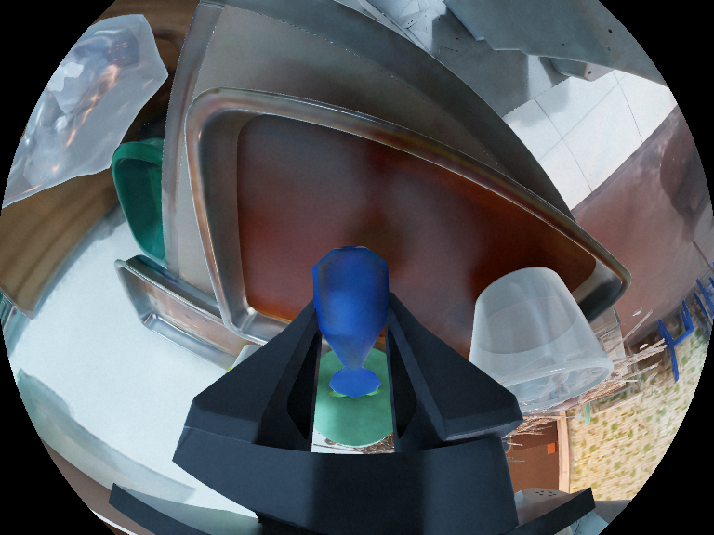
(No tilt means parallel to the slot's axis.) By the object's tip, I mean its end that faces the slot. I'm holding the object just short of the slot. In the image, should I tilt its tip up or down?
Up

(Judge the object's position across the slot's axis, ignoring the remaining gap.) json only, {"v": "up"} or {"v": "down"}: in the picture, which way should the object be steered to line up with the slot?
{"v": "up"}

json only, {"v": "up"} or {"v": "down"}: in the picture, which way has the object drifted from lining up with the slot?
{"v": "down"}

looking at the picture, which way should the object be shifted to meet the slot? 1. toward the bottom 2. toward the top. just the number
2
